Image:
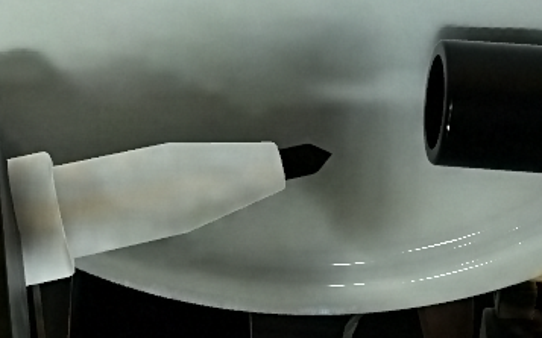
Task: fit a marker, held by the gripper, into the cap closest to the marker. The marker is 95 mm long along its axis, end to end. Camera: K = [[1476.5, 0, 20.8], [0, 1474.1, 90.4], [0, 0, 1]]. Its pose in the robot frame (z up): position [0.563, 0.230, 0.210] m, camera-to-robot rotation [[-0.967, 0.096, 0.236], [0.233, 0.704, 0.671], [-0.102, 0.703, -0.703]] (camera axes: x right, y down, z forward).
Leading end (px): [332, 153]
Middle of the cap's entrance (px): [434, 102]
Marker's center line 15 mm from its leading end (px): [138, 196]
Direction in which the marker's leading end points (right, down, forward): [0.97, -0.22, -0.06]
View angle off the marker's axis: 82°
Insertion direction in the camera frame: [0.99, 0.07, -0.09]
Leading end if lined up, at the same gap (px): [330, 95]
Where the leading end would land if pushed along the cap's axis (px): [439, 161]
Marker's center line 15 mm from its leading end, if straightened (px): [134, 140]
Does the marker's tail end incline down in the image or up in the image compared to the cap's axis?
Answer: Down
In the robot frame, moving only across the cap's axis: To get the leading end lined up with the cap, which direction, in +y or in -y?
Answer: -y
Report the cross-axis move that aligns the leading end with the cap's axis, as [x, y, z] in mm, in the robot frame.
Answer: [-0.2, -0.7, -5.6]
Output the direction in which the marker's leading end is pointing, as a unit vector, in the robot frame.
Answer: [-0.98, 0.03, -0.21]
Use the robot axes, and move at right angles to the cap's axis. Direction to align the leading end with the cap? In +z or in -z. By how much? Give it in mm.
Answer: 6 mm -z
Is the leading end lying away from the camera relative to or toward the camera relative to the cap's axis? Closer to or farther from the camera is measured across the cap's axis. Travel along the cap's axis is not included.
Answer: Toward
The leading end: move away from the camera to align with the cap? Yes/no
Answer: Yes
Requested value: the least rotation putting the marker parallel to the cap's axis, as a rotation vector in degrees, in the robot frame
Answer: [3, 12, -11]
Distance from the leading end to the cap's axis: 6 mm
